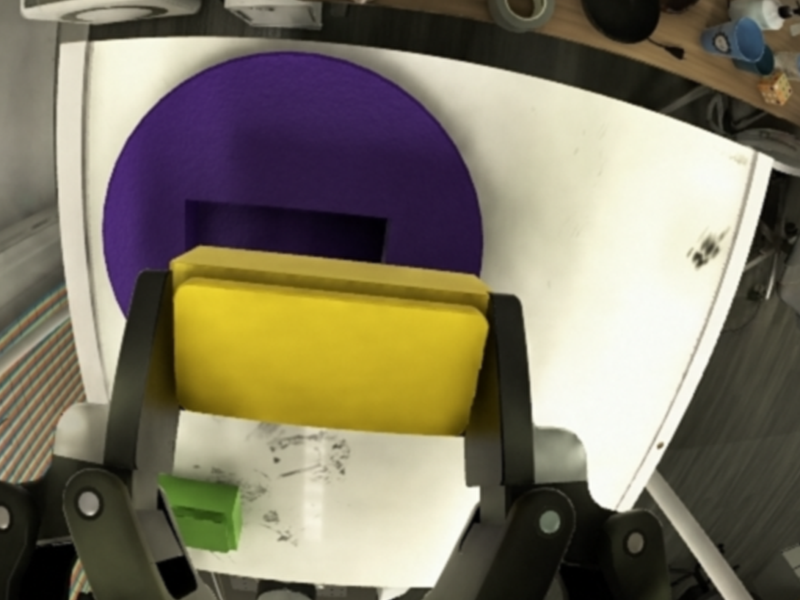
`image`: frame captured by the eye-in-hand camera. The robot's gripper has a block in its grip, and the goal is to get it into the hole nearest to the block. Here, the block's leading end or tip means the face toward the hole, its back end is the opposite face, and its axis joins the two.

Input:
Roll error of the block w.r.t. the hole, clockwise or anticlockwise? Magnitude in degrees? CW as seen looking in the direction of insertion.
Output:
0°
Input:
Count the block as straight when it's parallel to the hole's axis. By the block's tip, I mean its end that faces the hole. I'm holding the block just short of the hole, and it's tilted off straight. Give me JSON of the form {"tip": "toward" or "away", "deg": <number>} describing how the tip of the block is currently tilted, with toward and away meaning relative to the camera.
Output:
{"tip": "away", "deg": 9}
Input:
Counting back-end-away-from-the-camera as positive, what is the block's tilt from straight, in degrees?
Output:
-9 degrees
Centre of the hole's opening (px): [282, 259]
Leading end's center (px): [330, 326]
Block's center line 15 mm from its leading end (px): [327, 350]
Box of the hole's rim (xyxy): [185, 199, 391, 317]
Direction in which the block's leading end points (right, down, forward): [-0.07, -0.26, 0.96]
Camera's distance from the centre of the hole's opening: 15.3 cm
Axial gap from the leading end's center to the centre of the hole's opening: 46.2 mm
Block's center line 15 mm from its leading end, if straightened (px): [326, 360]
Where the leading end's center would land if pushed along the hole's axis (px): [337, 259]
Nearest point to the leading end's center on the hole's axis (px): [254, 325]
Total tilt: 9°
